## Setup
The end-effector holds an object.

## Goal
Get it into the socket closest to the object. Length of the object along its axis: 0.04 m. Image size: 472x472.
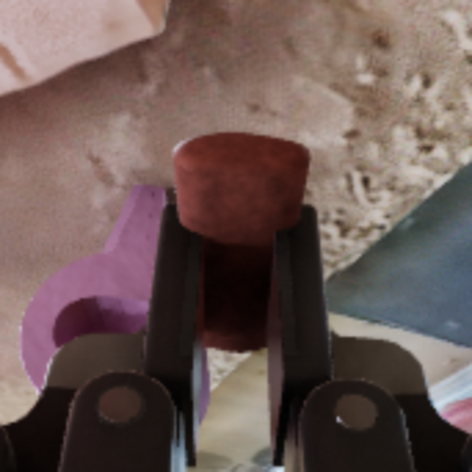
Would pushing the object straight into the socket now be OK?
Not yet. Tilt the object's rear end 4° to the left and 12° toward the viewer, pivoting on its leading end. Move the object 23.8 mm to the left and 10.4 mm away from the viewer. Then guide it straight in.
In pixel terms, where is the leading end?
[234, 330]
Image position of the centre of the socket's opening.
[109, 329]
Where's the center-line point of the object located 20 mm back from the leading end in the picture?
[237, 251]
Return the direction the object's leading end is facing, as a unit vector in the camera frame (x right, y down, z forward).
[-0.12, 0.75, 0.65]
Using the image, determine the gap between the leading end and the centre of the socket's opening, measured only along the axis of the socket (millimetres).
9.1
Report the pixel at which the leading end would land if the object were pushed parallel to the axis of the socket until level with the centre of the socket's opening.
[235, 352]
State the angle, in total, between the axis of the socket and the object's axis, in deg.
12
